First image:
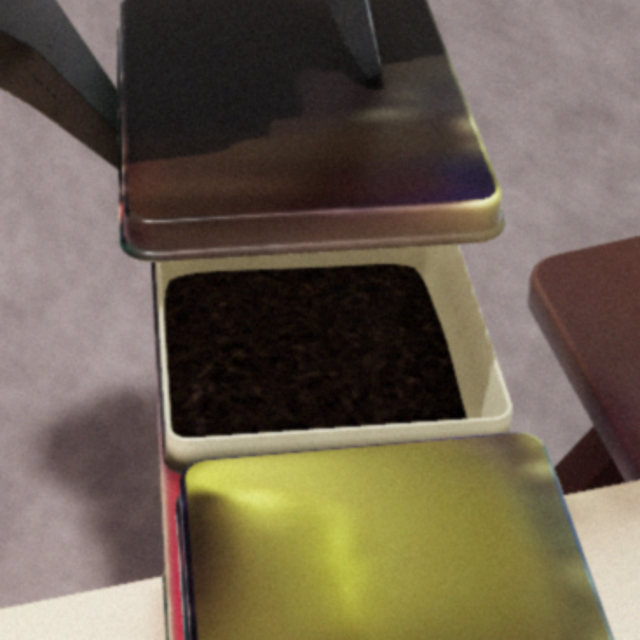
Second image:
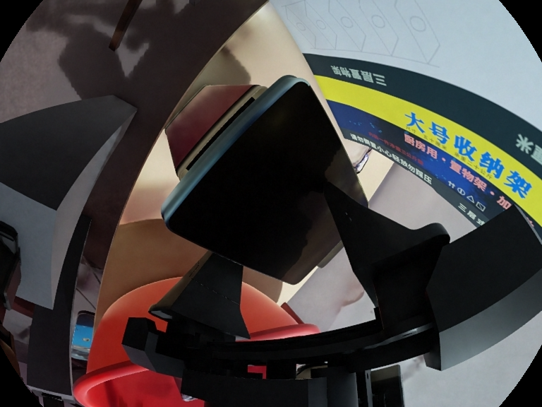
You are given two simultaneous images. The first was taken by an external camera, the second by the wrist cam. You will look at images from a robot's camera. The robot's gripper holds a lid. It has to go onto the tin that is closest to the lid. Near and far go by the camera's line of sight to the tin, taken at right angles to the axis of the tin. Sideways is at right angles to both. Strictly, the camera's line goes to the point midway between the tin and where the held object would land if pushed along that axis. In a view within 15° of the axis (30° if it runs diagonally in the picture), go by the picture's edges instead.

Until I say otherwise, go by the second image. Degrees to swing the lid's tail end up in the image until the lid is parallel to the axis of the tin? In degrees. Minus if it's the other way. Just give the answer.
+1
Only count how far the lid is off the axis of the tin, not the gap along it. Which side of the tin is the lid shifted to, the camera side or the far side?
The camera side, 11 mm.
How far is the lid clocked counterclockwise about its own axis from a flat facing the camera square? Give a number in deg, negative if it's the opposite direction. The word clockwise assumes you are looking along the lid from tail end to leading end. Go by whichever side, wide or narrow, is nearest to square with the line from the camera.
-1
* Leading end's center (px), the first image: (292, 122)
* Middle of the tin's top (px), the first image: (315, 286)
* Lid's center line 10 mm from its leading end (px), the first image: (292, 89)
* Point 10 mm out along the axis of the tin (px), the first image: (316, 257)
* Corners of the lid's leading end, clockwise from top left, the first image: (115, 24), (424, 11), (511, 243), (120, 266)
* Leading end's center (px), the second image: (290, 205)
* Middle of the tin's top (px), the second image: (269, 177)
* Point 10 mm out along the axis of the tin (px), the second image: (275, 182)
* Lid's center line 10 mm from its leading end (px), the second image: (299, 213)
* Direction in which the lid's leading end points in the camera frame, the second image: [-0.47, -0.49, 0.74]
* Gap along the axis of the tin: 48 mm
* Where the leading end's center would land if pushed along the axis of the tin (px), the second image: (256, 175)
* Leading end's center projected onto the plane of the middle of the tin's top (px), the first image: (290, 264)
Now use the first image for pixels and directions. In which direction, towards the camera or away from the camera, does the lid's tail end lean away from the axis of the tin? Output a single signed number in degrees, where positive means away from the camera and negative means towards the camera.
+1
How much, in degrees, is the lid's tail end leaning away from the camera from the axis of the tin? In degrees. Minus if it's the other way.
+1
